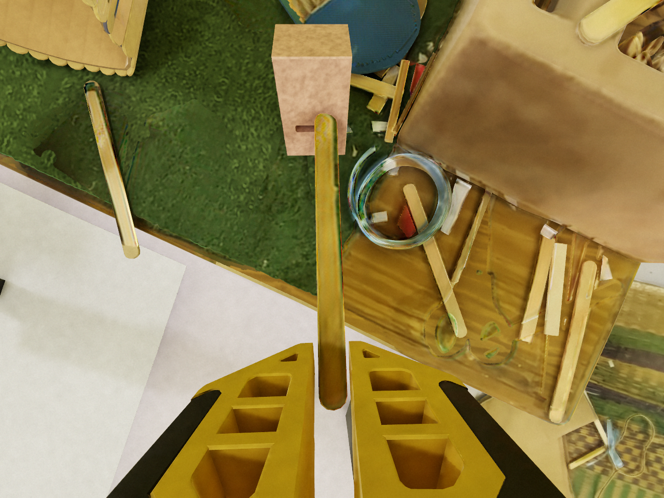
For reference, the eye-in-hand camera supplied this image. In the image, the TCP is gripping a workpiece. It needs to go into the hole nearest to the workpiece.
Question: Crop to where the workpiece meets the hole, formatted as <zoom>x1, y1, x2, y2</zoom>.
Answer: <zoom>260, 50, 420, 210</zoom>
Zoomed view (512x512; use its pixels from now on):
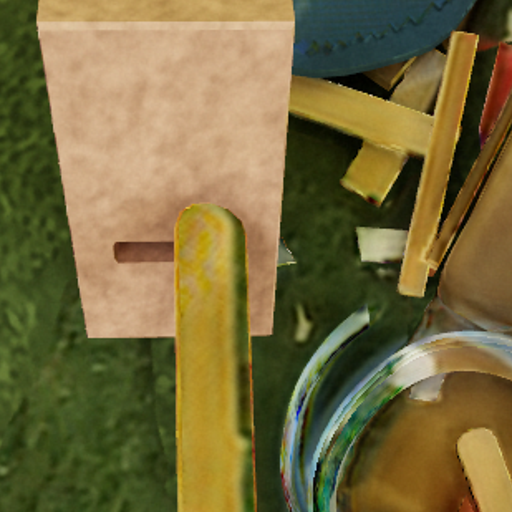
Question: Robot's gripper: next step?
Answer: Tilt the workpiece's rear end 16° towards the camera, pivoting on its leading end. Twist it 12° counterclockwise, as seen from its rear end. Move the workpiece 7.9 mm left and 9.3 mm away from the camera. Then guide it straight in.
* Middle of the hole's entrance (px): (153, 252)
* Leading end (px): (209, 205)
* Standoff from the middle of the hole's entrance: 2.8 mm
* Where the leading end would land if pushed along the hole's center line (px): (209, 192)
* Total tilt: 16°
